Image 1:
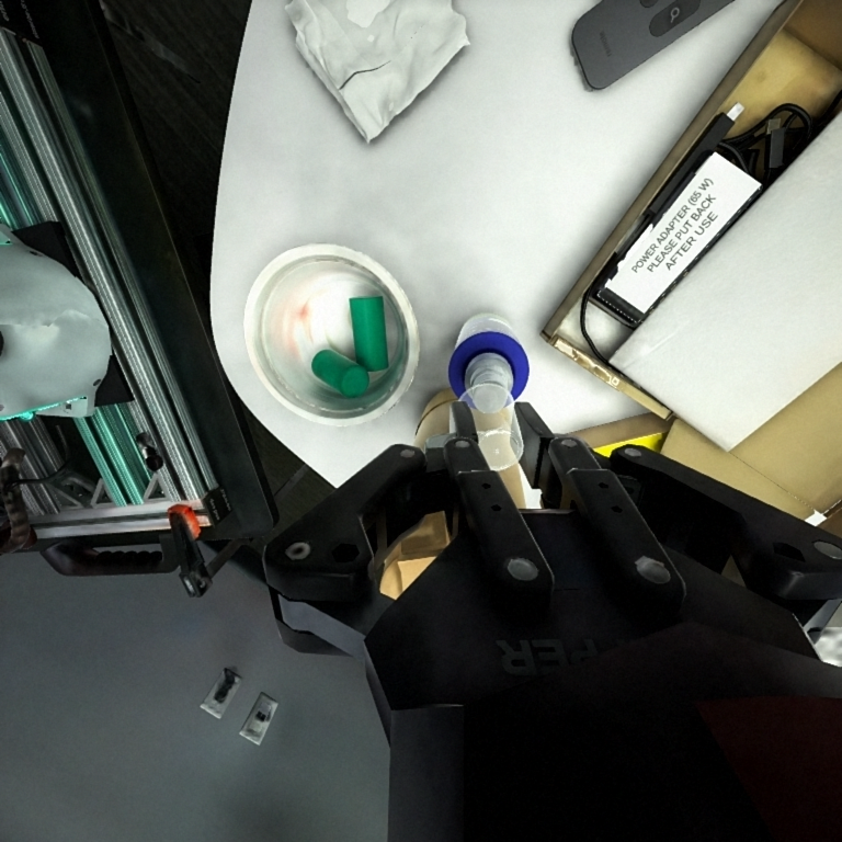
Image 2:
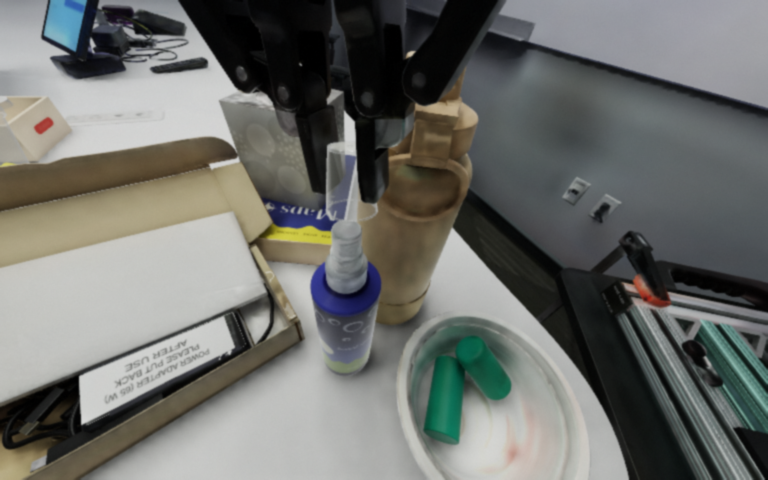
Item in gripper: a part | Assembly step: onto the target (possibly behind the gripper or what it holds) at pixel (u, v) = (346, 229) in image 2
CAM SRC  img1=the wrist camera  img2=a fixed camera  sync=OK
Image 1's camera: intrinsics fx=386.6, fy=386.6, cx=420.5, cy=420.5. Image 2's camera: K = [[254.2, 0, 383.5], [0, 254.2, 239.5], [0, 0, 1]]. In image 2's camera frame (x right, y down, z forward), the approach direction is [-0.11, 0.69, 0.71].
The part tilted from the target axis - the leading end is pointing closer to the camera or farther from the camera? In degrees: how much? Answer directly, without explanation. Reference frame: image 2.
14.7° closer
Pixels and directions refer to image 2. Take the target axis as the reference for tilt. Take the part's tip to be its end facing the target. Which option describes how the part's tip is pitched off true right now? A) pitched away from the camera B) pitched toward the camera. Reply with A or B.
B
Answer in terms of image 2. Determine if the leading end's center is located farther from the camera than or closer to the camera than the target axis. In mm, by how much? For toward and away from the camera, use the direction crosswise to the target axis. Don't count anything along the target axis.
0.0 mm
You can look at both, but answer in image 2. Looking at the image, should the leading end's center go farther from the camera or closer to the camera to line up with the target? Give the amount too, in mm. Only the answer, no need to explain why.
0.0 mm
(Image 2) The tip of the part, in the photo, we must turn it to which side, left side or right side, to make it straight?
left
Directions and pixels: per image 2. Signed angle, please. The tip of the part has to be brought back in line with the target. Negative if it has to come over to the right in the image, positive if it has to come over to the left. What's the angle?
2.9°
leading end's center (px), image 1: x=484, y=408
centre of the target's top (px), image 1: x=489, y=397
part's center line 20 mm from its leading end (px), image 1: x=492, y=432
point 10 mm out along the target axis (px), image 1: x=490, y=403
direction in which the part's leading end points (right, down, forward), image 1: [-0.01, -0.54, 0.84]
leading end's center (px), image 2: x=352, y=210
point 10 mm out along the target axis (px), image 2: x=346, y=216
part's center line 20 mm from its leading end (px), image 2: x=350, y=173
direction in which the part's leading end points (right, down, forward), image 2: [-0.04, 0.85, 0.52]
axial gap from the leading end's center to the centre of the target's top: 14.0 mm
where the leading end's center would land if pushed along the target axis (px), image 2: x=351, y=229
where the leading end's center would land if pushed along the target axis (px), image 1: x=484, y=399
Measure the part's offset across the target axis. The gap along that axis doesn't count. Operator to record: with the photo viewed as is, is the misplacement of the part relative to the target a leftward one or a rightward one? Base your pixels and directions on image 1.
Leftward
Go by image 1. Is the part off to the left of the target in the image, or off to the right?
It's off to the left.
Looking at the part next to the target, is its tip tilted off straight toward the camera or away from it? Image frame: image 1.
Its tip is tilted off toward the camera.
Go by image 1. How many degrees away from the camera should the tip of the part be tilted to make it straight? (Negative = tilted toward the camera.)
12.8°
